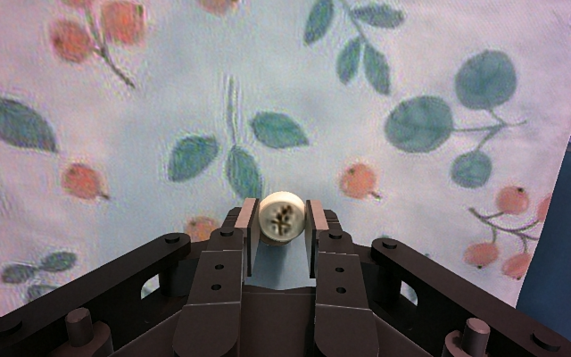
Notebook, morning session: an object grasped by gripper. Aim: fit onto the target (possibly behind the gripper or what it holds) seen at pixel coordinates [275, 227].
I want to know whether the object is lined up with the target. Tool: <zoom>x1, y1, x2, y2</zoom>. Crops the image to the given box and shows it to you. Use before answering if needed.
<zoom>210, 140, 350, 280</zoom>
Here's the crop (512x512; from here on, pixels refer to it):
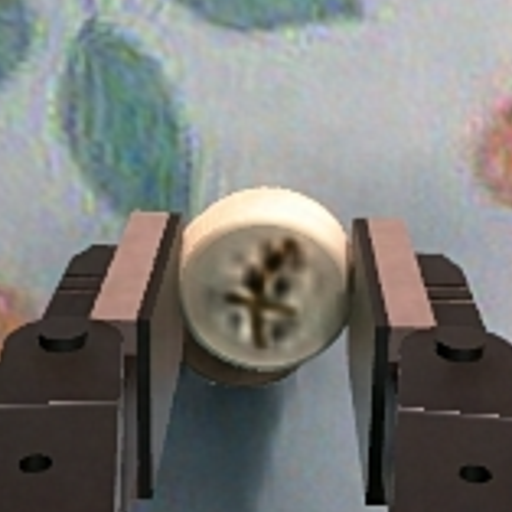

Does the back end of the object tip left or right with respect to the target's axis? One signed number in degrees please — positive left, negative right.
-1

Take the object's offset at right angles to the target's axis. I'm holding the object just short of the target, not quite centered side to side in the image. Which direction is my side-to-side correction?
Leftward.

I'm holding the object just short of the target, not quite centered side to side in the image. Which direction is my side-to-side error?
Rightward.

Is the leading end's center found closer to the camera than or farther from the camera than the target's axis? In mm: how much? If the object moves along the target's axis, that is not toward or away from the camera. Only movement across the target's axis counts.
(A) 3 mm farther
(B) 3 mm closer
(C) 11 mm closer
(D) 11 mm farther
C

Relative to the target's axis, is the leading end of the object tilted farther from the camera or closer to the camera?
closer

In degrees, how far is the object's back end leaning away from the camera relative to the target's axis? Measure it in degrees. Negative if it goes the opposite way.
5

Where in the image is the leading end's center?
(267, 262)

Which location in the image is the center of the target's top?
(241, 318)

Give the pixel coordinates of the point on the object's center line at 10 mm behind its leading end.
(265, 296)

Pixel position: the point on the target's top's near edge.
(251, 242)

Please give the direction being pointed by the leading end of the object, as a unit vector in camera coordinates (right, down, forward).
[0.02, -0.36, 0.93]

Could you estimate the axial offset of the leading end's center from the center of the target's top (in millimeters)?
3

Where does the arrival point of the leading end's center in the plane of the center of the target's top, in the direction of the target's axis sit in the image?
(268, 253)

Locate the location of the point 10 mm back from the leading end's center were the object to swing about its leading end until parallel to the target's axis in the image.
(264, 290)

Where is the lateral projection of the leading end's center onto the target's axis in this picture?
(240, 327)

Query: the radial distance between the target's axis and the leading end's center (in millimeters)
11
